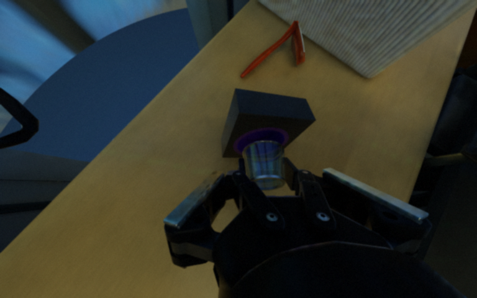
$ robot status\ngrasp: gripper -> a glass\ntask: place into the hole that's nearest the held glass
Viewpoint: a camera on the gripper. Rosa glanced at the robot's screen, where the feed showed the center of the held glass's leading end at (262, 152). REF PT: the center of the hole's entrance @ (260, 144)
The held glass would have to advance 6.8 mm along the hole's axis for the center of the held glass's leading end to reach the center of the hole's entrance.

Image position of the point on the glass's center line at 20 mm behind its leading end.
(264, 167)
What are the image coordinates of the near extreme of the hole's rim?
(257, 131)
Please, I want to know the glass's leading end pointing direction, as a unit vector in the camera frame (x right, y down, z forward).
[0.00, -0.82, 0.57]
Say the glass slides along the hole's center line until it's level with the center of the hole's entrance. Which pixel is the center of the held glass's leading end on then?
(261, 147)
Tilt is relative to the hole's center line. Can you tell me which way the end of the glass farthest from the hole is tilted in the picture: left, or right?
Left
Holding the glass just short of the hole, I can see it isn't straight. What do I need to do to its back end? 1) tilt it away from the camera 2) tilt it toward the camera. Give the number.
1
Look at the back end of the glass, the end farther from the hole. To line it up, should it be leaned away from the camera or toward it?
Away
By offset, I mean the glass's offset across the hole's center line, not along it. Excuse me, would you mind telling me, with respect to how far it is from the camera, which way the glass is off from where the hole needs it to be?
Too far from the camera
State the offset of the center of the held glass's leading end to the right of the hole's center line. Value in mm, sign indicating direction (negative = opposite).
+0.5
